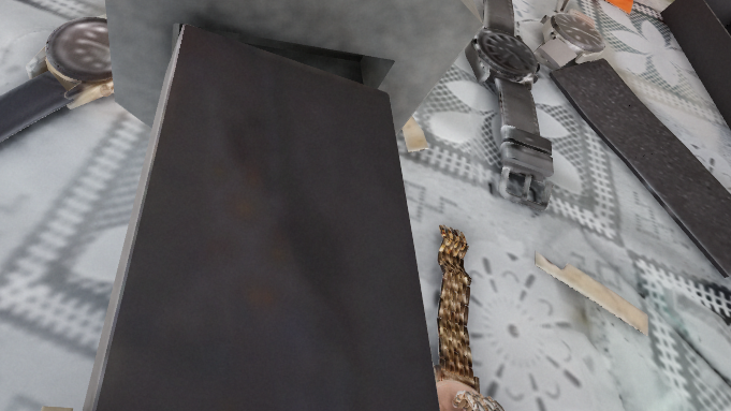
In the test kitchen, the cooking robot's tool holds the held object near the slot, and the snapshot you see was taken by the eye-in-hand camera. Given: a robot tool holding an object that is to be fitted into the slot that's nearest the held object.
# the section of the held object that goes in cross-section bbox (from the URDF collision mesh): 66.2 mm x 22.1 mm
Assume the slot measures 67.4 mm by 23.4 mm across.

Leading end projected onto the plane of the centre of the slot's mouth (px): [279, 69]
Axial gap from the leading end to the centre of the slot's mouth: 5.2 mm
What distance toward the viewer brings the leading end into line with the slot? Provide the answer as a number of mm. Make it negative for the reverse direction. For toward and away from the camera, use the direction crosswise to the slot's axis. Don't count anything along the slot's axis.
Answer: 0.2
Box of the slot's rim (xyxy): [169, 22, 395, 106]
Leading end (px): [279, 81]
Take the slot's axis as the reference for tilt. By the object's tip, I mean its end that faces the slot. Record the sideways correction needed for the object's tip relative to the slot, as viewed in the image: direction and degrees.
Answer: Left, 2°
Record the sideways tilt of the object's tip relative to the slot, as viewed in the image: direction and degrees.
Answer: Right, 2°
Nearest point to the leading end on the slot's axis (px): [280, 81]
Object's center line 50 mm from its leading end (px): [270, 239]
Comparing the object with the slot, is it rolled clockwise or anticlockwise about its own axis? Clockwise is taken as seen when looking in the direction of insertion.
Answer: Clockwise
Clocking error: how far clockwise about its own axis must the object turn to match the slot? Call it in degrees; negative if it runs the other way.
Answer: -11
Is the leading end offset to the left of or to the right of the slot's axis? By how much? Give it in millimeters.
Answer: Left, 0.3 mm
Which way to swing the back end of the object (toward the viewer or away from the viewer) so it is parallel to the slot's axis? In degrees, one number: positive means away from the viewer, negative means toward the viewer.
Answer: 0
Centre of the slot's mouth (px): [280, 68]
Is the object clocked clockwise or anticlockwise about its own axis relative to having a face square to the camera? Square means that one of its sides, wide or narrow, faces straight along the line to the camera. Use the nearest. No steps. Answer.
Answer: Clockwise
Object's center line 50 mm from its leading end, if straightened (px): [279, 239]
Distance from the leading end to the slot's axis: 0.4 mm
